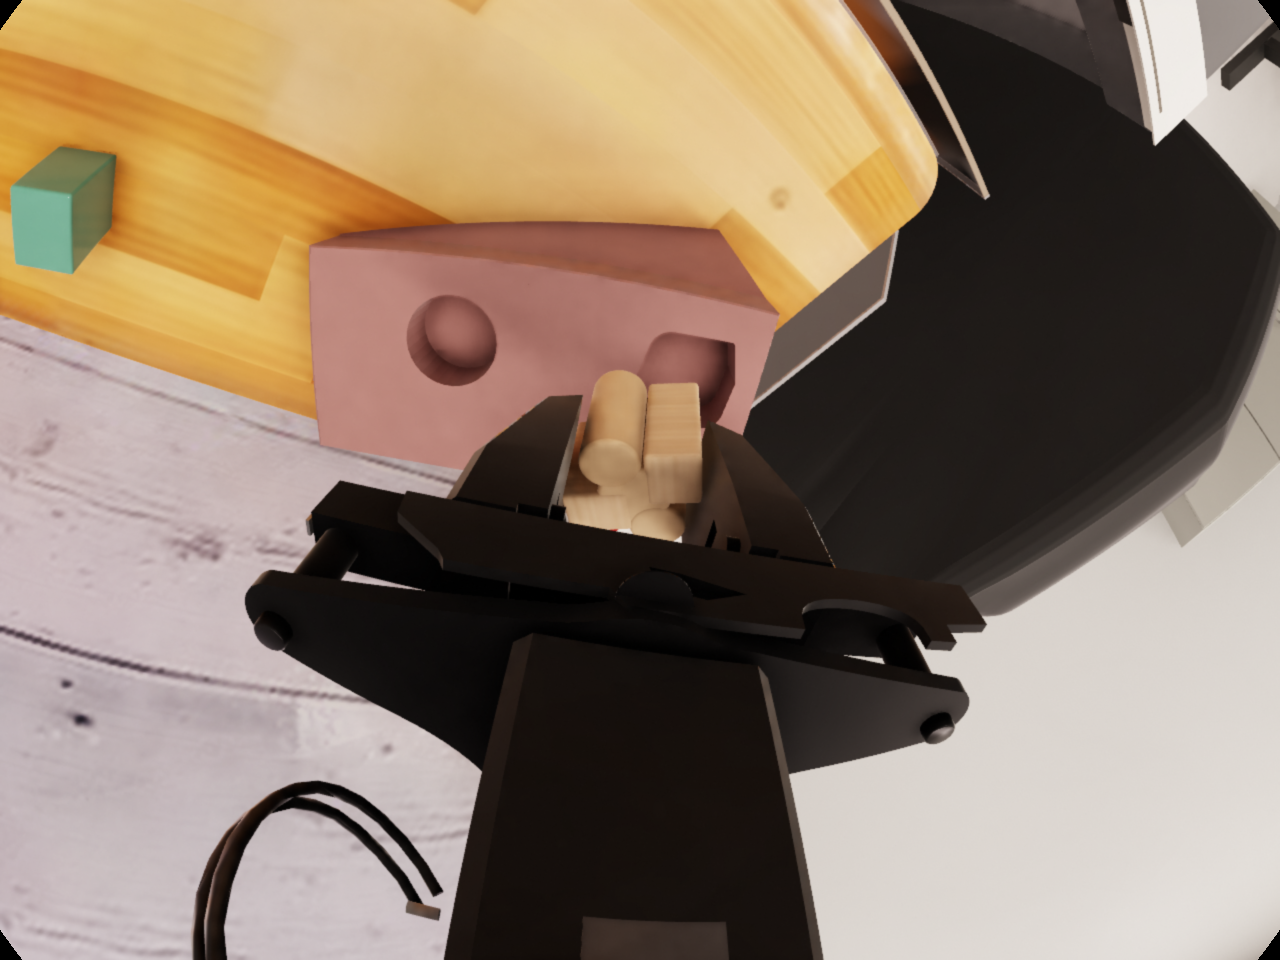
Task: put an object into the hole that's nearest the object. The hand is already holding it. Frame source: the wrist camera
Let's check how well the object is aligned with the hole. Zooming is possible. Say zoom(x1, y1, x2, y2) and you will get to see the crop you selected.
zoom(470, 250, 760, 540)
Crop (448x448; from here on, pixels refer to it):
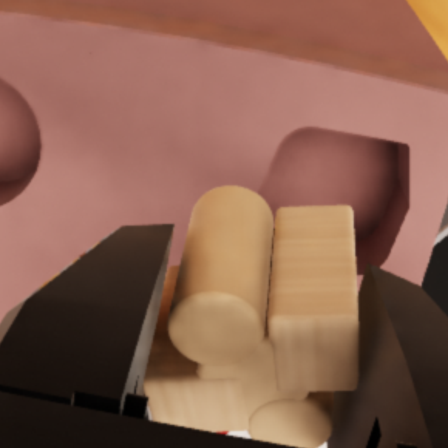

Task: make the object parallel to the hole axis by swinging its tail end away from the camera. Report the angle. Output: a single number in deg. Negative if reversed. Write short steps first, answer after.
Leading end at (261, 262)
20 mm back along its center line: (252, 350)
If it were straight, that would be at (260, 329)
The difference has a component of 21.3 px farther from the camera
At about 6.38 px/mm, that's 21.3 / 6.38 = 3.3 mm
Its tail end leans asin(3.3 / 20) = 9° that way, so its leading end points closer to the camera
Answer: -9

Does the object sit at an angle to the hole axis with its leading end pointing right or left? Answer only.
right

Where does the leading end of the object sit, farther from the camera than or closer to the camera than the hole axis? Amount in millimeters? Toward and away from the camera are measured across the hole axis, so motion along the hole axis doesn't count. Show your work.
Leading end at (261, 262), hole at (332, 202)
Gap along the axis ≈ 31.2 mm
Pushed straight in, it lands at (262, 189)
Its miss has a component of 18.0 px closer to the camera
Scale that way ≈ 4.92 px/mm
Offset = 18.0 / 4.92 = 3.7 mm
Answer: closer, 3.7 mm
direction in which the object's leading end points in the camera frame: [0.06, -0.67, 0.74]
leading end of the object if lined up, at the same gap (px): (345, 277)
